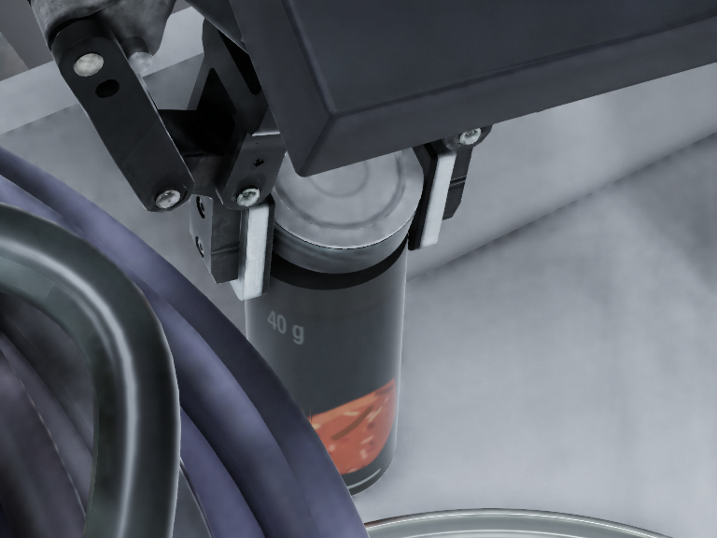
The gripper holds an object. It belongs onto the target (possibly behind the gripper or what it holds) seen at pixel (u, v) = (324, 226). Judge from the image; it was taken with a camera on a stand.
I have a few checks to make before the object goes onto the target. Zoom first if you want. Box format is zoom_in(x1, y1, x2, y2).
zoom_in(190, 100, 470, 380)
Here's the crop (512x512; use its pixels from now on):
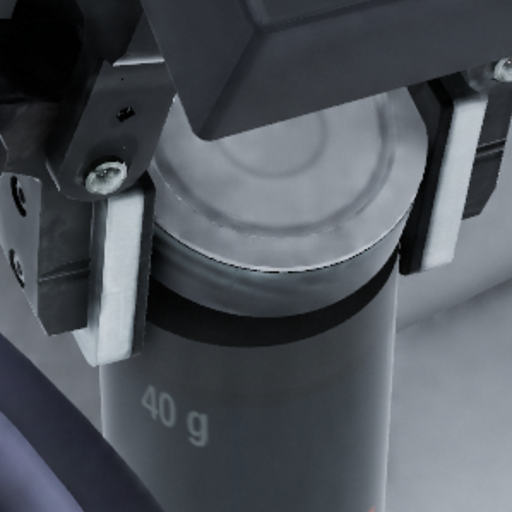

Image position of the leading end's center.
(254, 178)

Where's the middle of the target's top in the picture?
(246, 231)

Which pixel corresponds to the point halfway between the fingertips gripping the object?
(241, 272)

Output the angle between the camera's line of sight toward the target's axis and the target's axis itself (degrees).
43 degrees

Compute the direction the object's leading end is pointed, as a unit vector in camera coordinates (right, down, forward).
[-0.16, 0.46, 0.87]

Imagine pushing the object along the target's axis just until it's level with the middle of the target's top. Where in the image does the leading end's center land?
(254, 223)

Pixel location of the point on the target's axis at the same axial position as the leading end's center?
(246, 185)

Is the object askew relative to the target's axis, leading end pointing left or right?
left

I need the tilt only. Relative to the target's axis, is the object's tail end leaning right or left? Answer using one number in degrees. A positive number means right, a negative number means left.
8

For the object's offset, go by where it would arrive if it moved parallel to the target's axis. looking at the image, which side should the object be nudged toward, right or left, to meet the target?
left

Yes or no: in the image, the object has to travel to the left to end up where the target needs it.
Yes

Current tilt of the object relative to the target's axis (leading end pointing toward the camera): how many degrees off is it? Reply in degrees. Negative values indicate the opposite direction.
-14
